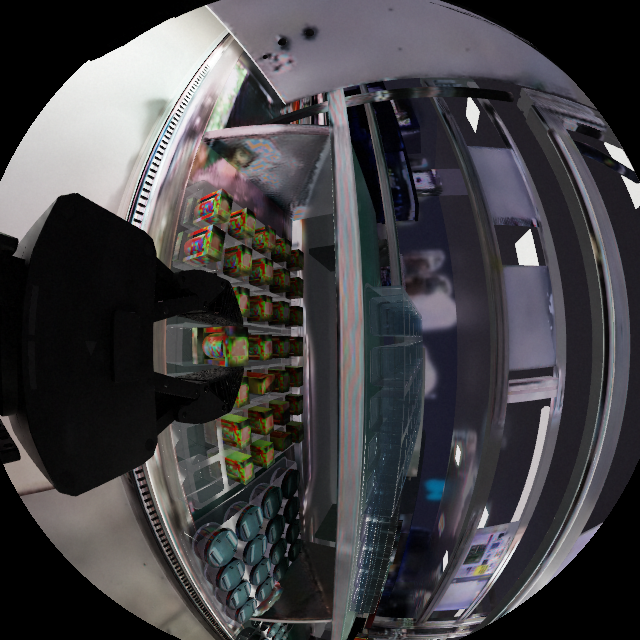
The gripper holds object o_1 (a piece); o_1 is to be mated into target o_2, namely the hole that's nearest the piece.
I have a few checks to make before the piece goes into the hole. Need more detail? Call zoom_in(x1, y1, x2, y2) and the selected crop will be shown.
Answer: zoom_in(150, 300, 270, 420)
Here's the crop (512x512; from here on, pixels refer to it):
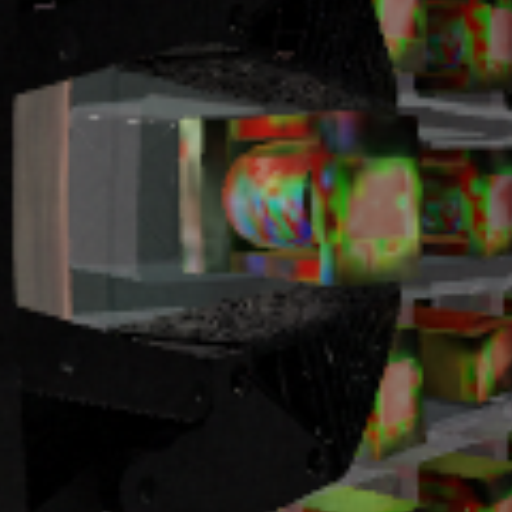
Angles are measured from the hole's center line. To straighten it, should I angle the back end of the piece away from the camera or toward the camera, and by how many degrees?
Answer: Away from the camera, 11 degrees
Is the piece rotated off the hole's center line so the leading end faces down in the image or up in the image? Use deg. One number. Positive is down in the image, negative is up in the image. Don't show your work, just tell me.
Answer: 0
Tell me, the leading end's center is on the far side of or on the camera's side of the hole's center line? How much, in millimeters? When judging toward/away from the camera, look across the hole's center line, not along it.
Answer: far side, 5 mm
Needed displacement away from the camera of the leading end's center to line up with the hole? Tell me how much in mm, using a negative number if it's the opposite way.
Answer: -5
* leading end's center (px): (236, 194)
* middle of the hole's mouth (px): (208, 192)
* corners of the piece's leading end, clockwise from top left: (178, 134), (291, 138), (292, 249), (179, 254)
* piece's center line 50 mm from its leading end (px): (373, 197)
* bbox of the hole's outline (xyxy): [138, 93, 272, 286]
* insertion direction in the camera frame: [-0.94, 0.04, 0.35]
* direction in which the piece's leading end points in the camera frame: [-0.86, 0.06, 0.51]
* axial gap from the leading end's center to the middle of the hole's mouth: 5 mm
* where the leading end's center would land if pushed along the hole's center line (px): (223, 194)
